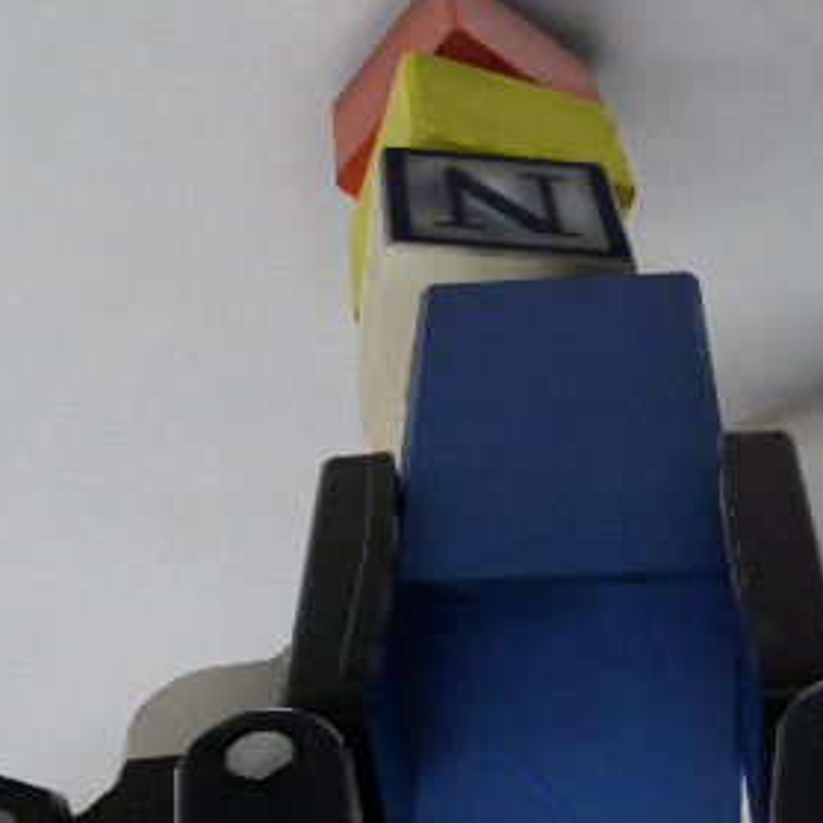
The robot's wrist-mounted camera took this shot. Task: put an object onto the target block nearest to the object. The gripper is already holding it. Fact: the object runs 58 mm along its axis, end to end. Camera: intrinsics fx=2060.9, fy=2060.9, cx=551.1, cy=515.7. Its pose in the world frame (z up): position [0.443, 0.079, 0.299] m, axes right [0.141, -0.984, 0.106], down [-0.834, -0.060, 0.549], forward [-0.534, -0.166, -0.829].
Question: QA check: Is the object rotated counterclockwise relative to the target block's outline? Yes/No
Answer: Yes

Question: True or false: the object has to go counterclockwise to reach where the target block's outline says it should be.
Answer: False.

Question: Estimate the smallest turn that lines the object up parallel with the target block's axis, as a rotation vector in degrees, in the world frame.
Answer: [6, -1, 0]

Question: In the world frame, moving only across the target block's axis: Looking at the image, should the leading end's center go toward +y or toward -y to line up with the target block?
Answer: +y

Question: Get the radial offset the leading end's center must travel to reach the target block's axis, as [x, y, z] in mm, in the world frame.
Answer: [-8.6, 4.2, 0.0]

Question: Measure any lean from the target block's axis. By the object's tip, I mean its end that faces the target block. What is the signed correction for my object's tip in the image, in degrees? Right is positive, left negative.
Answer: -5.5°

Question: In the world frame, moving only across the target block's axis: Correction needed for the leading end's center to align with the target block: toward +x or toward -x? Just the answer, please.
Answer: -x

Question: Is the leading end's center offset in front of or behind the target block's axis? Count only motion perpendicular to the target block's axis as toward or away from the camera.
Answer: In front

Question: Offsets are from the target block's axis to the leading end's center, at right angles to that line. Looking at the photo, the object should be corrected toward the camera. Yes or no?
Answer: No

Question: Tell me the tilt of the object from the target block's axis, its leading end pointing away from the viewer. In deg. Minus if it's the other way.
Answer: 3.0

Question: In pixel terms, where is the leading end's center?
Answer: [564, 397]

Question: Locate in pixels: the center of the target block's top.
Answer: [498, 364]

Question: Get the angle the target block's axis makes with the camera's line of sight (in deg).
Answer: 29.6°

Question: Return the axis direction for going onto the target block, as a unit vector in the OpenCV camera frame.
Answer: [-0.11, -0.55, 0.83]

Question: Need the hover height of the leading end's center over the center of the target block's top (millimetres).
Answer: 22.1 mm

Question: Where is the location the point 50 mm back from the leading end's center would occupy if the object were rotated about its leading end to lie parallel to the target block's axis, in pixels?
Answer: [627, 683]

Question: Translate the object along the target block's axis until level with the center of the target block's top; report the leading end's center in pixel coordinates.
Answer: [542, 303]
